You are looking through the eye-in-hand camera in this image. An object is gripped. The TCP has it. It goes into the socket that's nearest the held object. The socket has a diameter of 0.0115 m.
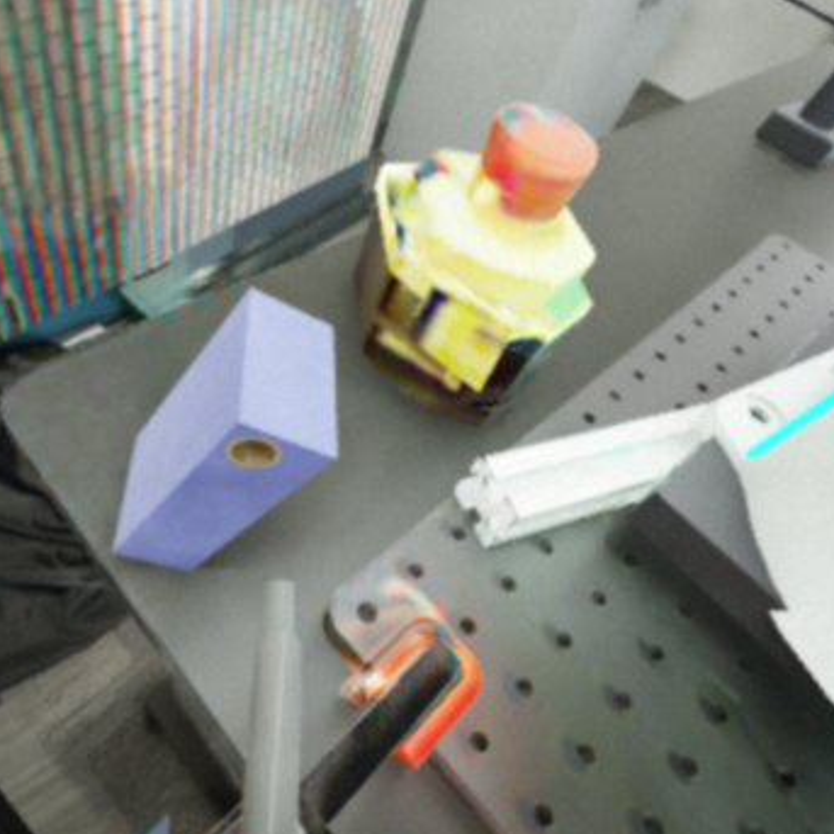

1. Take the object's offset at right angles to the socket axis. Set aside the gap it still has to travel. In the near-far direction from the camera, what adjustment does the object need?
Move it nearer the camera.
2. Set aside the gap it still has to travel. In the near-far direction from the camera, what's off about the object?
It's too far from the camera.
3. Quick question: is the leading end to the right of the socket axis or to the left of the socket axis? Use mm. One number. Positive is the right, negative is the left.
8.0
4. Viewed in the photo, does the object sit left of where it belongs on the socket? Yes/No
No
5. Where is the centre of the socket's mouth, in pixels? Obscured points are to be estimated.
(253, 453)
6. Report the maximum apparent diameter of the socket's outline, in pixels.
46
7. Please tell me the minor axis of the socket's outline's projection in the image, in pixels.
25
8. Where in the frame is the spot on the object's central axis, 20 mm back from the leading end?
(276, 679)
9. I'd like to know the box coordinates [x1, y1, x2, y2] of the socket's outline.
[230, 440, 276, 465]
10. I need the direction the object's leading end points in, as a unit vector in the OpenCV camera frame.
[0.03, -0.80, 0.60]
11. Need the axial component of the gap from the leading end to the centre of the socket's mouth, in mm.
33.8
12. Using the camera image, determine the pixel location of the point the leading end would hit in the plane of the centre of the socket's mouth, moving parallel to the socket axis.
(284, 458)
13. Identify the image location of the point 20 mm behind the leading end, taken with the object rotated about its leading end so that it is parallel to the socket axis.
(277, 679)
